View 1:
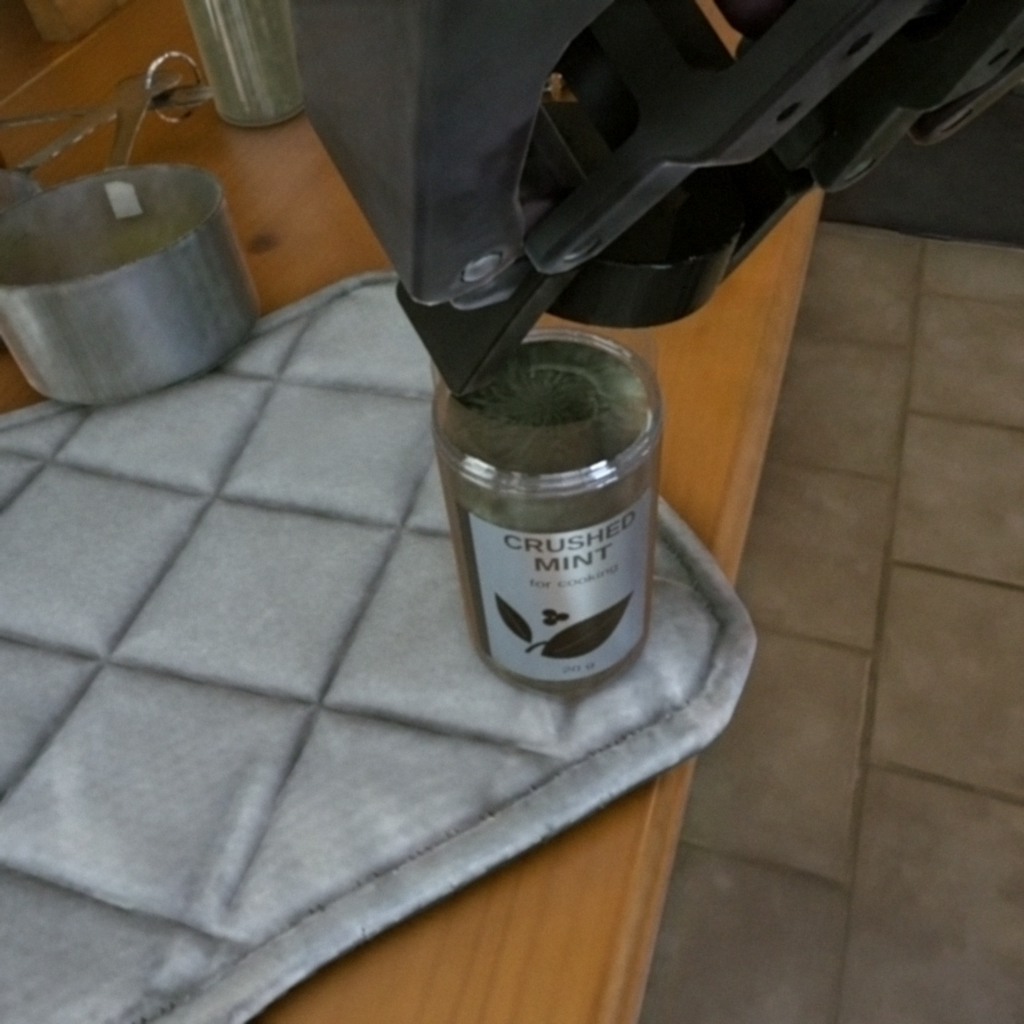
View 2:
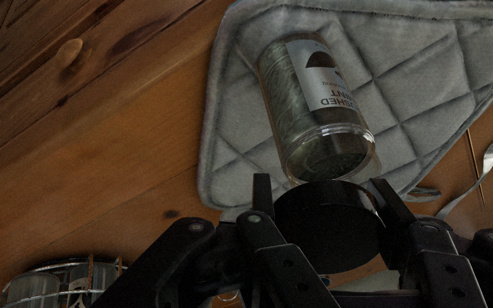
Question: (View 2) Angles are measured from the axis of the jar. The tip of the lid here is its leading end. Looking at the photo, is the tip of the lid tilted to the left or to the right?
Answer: To the right.
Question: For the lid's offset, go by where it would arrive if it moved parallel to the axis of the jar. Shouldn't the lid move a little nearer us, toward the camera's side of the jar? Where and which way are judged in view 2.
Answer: No
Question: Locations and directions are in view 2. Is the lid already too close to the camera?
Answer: Yes
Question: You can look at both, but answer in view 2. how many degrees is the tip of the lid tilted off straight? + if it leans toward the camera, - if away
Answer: -13°
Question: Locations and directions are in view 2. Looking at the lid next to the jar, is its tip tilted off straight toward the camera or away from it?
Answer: Its tip is tilted off away from the camera.
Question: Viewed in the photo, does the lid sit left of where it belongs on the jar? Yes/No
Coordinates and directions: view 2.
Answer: Yes
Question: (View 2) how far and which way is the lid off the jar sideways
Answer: 10.5 mm left
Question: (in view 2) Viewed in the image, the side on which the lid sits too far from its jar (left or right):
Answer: Left
